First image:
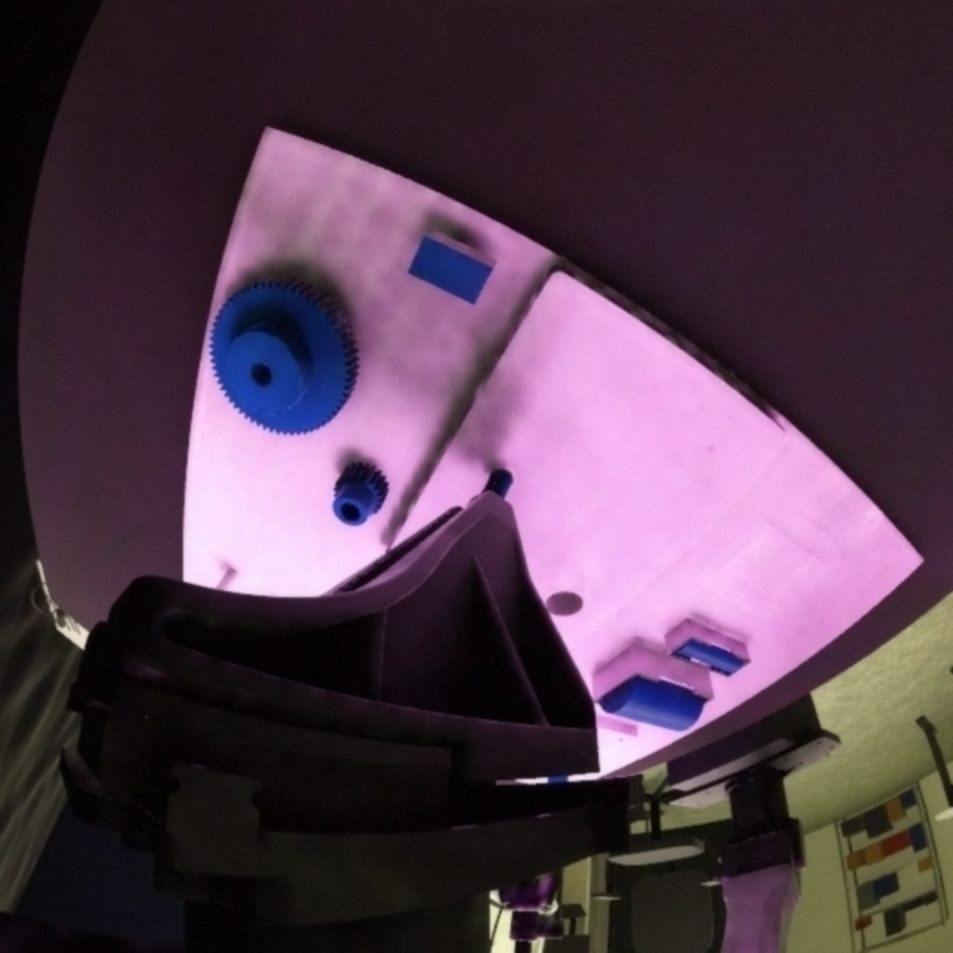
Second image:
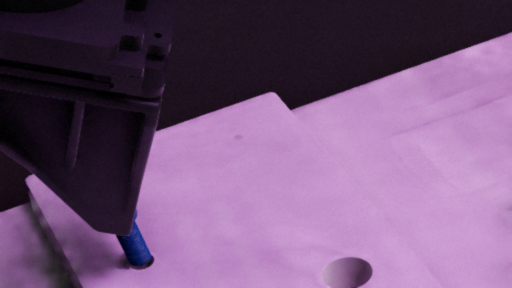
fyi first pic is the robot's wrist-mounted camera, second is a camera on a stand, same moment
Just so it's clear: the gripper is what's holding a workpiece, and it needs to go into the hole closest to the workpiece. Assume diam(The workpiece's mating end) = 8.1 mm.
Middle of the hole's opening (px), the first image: (501,478)
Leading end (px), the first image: (500,479)
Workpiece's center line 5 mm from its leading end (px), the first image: (497,486)
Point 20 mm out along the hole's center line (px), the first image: (496,512)
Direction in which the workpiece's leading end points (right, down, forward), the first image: [0.29, -0.49, 0.83]
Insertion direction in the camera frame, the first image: [0.12, -0.56, 0.82]
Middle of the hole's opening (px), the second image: (141,261)
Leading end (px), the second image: (140,259)
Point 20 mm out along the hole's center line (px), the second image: (130,216)
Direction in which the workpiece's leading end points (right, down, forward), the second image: [0.29, 0.74, 0.61]
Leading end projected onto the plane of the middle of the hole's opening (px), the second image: (140,261)
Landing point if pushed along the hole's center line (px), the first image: (501,478)
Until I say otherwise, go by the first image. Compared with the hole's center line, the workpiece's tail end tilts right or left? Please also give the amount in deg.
Left, 10 degrees
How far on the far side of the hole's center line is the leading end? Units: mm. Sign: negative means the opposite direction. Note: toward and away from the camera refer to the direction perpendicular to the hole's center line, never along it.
-0.2
